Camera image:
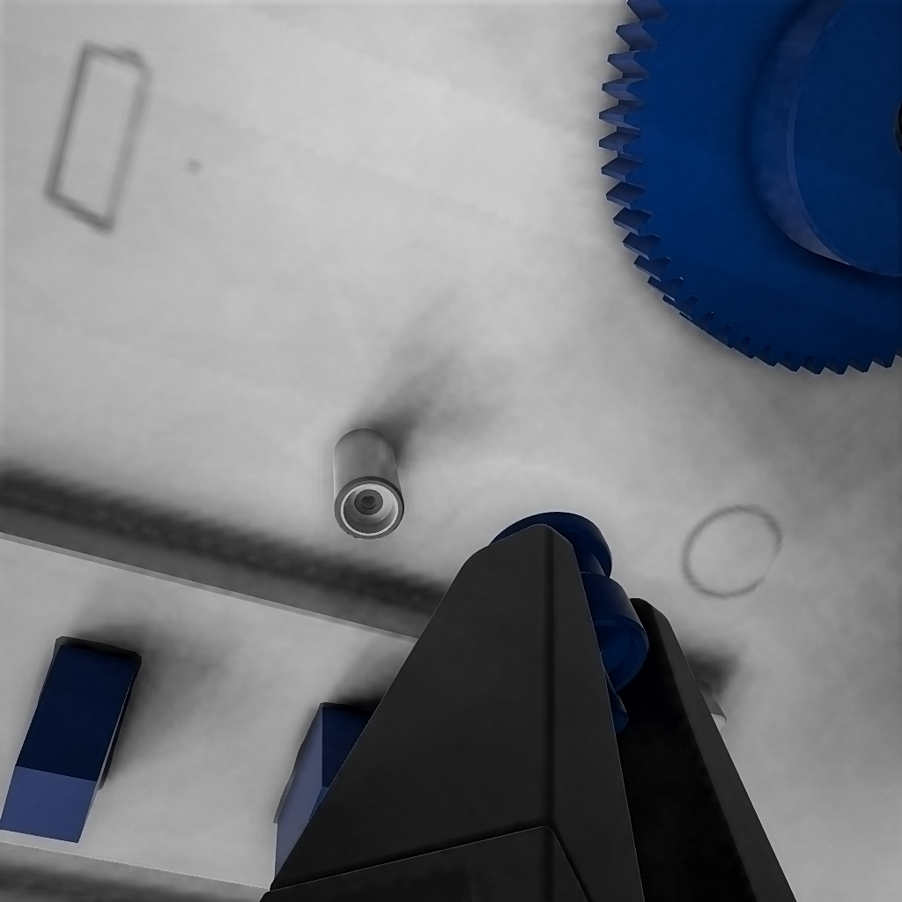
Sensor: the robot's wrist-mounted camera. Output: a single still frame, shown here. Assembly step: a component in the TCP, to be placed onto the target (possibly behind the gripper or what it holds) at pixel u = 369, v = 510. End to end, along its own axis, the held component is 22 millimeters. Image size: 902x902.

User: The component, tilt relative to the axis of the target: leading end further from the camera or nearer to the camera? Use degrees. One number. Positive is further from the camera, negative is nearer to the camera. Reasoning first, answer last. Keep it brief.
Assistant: If it were straight, the component would be seen about 31° from end-on
It's seen about 47° from end-on
Its rear end leans 47 - 31 = 16° further from the camera, so its leading end points nearer to the camera
Answer: -16

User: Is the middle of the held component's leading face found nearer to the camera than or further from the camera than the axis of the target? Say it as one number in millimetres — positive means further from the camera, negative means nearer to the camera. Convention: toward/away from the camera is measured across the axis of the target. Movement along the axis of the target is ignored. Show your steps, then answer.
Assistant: Leading end at [540, 559], target at [369, 510]
Gap along the axis ≈ 12.6 mm
Pushed straight on, it lands at [518, 510]
Its miss has a component of 41.1 px further from the camera
Scale that way ≈ 7.4 px/mm
Offset = 41.1 / 7.4 = 5.6 mm
Answer: 5.6

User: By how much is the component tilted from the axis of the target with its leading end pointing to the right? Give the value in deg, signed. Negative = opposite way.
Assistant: -1

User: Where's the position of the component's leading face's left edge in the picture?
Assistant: [477, 579]

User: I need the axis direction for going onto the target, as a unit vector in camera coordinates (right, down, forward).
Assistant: [-0.13, -0.37, 0.92]

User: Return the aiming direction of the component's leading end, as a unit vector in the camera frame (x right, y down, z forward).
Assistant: [-0.21, -0.59, 0.78]
